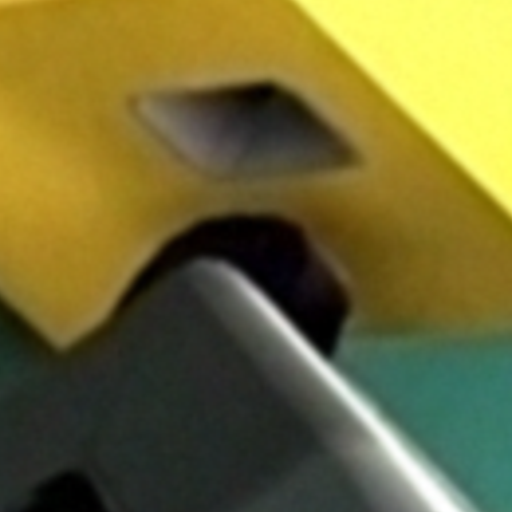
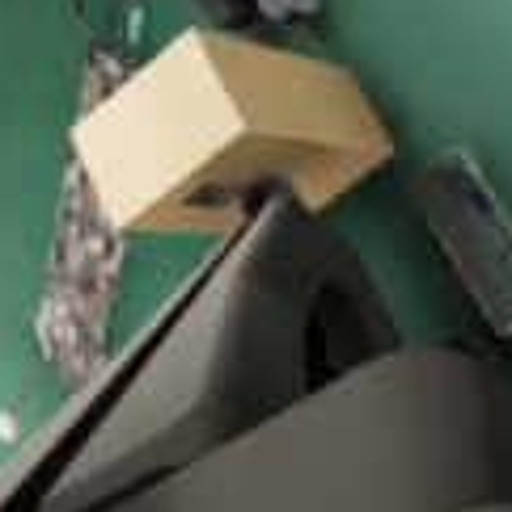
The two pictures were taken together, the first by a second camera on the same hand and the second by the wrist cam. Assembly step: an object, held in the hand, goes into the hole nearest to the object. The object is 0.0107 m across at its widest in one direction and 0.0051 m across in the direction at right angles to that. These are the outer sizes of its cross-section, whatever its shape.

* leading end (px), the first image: [286, 236]
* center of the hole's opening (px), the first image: [244, 131]
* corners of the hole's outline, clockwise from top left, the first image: [126, 100], [281, 80], [366, 163], [209, 179]
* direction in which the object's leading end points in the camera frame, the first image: [0.53, -0.77, 0.37]
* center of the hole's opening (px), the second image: [216, 195]
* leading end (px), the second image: [258, 180]
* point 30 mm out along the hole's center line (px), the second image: [312, 380]
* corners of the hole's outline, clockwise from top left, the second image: [178, 205], [207, 182], [253, 186], [225, 208]
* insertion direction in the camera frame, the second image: [-0.43, -0.77, 0.48]
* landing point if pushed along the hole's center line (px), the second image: [255, 173]
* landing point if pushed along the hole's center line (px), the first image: [297, 217]

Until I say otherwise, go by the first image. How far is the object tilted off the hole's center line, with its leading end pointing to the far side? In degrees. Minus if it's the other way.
-2

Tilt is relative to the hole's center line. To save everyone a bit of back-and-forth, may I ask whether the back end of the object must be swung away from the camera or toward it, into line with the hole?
Toward

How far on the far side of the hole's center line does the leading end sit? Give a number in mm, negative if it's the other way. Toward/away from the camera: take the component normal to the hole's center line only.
+4.9

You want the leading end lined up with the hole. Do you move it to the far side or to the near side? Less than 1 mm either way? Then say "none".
near side

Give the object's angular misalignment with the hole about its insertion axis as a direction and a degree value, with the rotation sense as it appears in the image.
clockwise 7 deg

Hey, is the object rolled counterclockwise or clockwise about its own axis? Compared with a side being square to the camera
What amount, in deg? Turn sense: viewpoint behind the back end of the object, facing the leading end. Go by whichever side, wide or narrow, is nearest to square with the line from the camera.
clockwise, 36°

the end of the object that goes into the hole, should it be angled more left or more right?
left
